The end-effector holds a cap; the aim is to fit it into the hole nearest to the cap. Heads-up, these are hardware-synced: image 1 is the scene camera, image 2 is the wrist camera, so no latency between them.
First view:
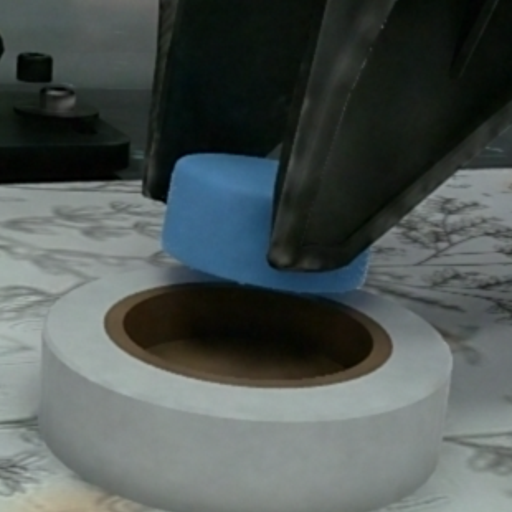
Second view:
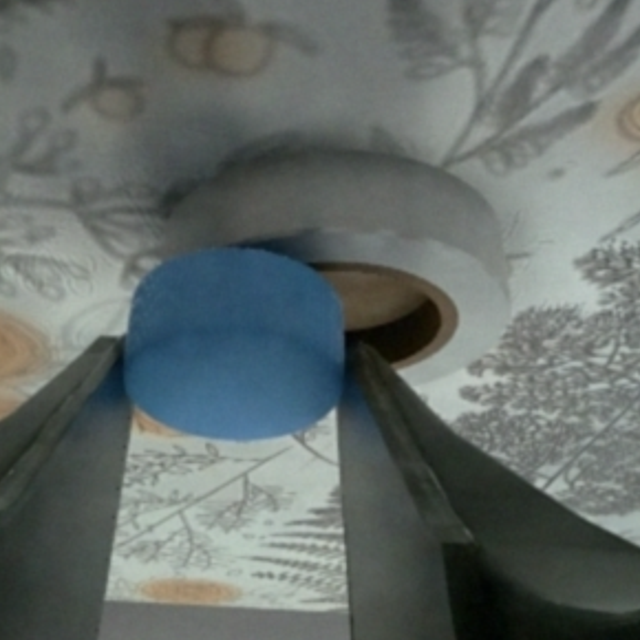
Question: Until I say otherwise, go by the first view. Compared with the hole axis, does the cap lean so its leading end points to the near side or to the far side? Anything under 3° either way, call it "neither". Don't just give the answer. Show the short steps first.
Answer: If it were straight, the cap would be seen about 72° from end-on
It's seen about 77° from end-on
Its back end leans 77 - 72 = 5° to the far side, so its leading end points to the near side
Answer: near side

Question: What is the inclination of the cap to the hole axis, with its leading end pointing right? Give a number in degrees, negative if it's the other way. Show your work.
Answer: Leading end at (262, 261)
10 mm back along its center line: (273, 200)
If it were straight, that would be at (268, 200)
The difference has a component of 5.7 px right
At about 6.46 px/mm, that's 5.7 / 6.46 = 0.9 mm
Its back end leans asin(0.9 / 10) = 5° that way, so its leading end points left
Answer: -5

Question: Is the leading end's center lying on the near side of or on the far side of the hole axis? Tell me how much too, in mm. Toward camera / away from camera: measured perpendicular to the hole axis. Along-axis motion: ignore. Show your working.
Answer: The first view: leading end at (262, 261), hole at (248, 329)
The second view: leading end at (236, 312), hole at (331, 326)
Let g be the gap along the axis, d the offset away from the first view's camera, and s the offset to the right in the first view
s ≈ 1.1 mm
In the first view it looks 10.7 mm out along the axis: 0.94 g + 0.35 d = 10.7
In the second view it looks -14.5 mm across the axis (right is positive): -0.78 d + 0.62 s = -14.5
Solving: g = 4.1 mm, d = 19.5 mm
Answer: 19.5 mm to the far side
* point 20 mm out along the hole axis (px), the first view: (260, 194)
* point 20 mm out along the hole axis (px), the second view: (335, 442)
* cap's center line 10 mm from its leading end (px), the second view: (233, 368)
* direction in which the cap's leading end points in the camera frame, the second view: [0.04, -0.76, 0.65]
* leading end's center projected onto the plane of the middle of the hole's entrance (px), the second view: (237, 289)
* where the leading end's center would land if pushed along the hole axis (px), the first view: (259, 286)

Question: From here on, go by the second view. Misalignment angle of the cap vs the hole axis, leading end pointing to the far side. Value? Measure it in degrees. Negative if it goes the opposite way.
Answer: 7

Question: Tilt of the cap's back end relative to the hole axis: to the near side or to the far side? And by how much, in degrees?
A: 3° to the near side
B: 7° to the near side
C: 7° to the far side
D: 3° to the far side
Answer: B
